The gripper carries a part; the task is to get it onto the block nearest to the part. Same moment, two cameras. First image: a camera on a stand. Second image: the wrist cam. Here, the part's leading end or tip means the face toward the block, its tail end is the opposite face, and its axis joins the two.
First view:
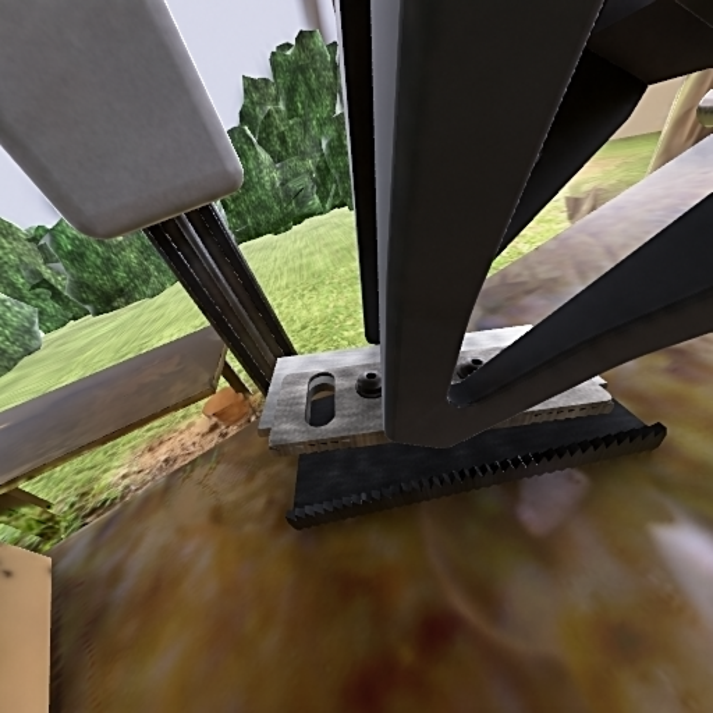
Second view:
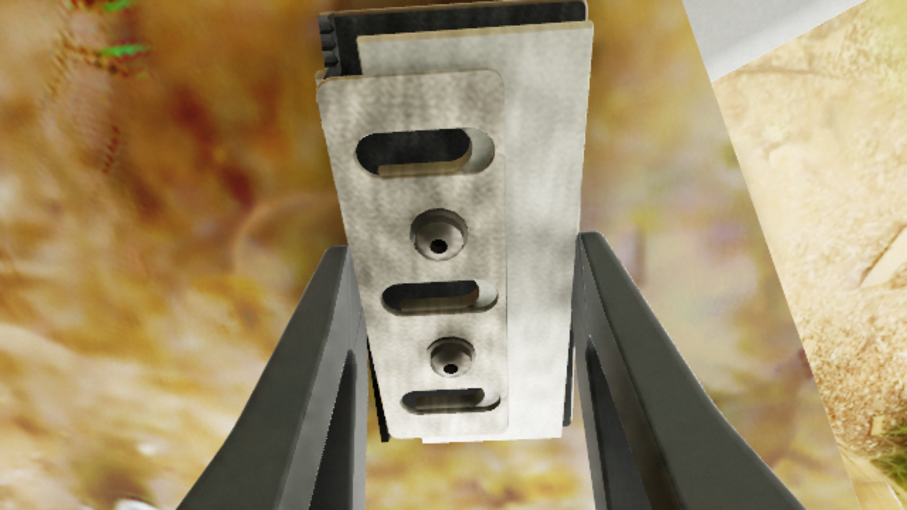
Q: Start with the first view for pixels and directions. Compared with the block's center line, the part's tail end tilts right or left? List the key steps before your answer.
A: Leading end at (419, 383)
10 mm back along its center line: (420, 353)
If it were straight, that would be at (412, 355)
The difference has a component of 7.9 px right
At about 4.1 px/mm, that's 7.9 / 4.1 = 1.9 mm
Its tail end leans asin(1.9 / 10) = 11° that way, so its leading end points left
So: right
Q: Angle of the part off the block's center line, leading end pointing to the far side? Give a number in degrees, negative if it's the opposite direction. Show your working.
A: Leading end at (419, 383)
10 mm back along its center line: (420, 353)
If it were straight, that would be at (412, 355)
The difference has a component of 1.0 px to the far side
At about 2.5 px/mm, that's 1.0 / 2.5 = 0.4 mm
Its tail end leans asin(0.4 / 10) = 2° that way, so its leading end points to the near side
So: -2
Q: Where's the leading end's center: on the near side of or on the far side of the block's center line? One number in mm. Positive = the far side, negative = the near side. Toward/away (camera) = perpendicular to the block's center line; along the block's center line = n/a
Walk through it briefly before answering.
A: The first view: leading end at (419, 383), block at (433, 414)
The second view: leading end at (466, 279), block at (466, 255)
Let g be the gap along the axis, d the offset away from the first view's camera, and s the offset to the right in the first view
s ≈ -2.1 mm
In the first view it looks 8.5 mm out along the axis: 0.63 g + 0.78 d + 0.02 s = 8.5
In the second view it looks 0.0 mm across the axis (right is positive): 1.0 d - 0.09 s = 0.0
Solving: g = 13.8 mm, d = -0.2 mm
So: -0.2
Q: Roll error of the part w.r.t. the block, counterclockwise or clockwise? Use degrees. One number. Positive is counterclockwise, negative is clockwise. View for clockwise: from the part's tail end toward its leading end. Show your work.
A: Across its leading end, its midline runs from (269, 403) to (568, 364)
Matched to the block, that would run from (268, 405) to (566, 362)
So it's rolled about 1° clockwise
So: -1
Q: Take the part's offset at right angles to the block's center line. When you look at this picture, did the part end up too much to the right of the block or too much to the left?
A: left
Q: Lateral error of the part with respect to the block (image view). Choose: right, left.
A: Left
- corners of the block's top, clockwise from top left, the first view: (302, 403), (533, 333), (662, 434), (291, 528)
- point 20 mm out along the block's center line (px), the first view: (423, 364)
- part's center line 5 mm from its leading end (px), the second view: (467, 299)
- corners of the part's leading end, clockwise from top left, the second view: (311, 37), (590, 18), (559, 426), (393, 433)
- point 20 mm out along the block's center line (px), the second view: (466, 309)
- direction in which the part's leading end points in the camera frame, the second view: [0.00, -0.60, 0.80]
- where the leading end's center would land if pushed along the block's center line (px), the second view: (466, 245)
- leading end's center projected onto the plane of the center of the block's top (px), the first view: (426, 415)
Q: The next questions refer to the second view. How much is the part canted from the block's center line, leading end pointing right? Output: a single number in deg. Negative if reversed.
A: -1
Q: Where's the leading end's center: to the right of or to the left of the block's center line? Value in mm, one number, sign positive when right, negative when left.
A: 0.0
